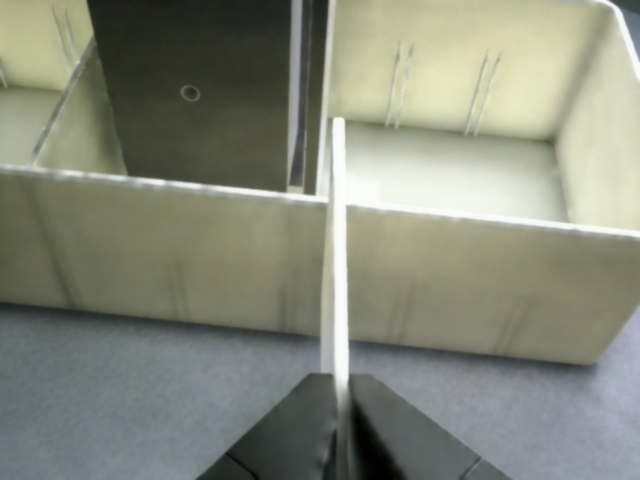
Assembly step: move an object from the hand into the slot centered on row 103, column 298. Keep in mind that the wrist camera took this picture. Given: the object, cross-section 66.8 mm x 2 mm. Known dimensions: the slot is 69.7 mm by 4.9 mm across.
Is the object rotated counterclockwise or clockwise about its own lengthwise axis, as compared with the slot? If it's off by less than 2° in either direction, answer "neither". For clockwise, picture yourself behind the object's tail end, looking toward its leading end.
neither
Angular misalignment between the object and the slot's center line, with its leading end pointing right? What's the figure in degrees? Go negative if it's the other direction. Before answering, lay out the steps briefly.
Leading end at (330, 220)
30 mm back along its center line: (330, 333)
If it were straight, that would be at (320, 327)
The difference has a component of 12.1 px right
At about 4.75 px/mm, that's 12.1 / 4.75 = 2.5 mm
Its tail end leans asin(2.5 / 30) = 5° that way, so its leading end points left
Answer: -5
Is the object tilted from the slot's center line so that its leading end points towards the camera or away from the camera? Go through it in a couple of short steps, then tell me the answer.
Leading end at (330, 220)
30 mm back along its center line: (330, 333)
If it were straight, that would be at (320, 327)
The difference has a component of 5.5 px away from the camera
At about 2.58 px/mm, that's 5.5 / 2.58 = 2.1 mm
Its tail end leans asin(2.1 / 30) = 4° that way, so its leading end points towards the camera
Answer: Towards
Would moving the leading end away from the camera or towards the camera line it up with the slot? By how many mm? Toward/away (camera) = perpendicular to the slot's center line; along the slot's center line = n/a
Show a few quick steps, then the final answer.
Leading end at (330, 220), slot at (298, 103)
Gap along the axis ≈ 51.0 mm
Pushed straight in, it lands at (344, 87)
Its miss has a component of 22.4 px towards the camera
Scale that way ≈ 2.77 px/mm
Offset = 22.4 / 2.77 = 8.1 mm
Answer: Away, 8.1 mm
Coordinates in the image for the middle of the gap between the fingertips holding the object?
(333, 405)
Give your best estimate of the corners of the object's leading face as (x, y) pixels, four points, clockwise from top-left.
(333, 117), (343, 118), (328, 293), (321, 293)
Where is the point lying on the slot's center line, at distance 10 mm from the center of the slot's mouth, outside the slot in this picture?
(294, 126)
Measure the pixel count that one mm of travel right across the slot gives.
3.4
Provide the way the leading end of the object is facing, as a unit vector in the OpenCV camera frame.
[0.01, -0.81, 0.58]
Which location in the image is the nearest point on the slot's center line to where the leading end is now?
(276, 235)
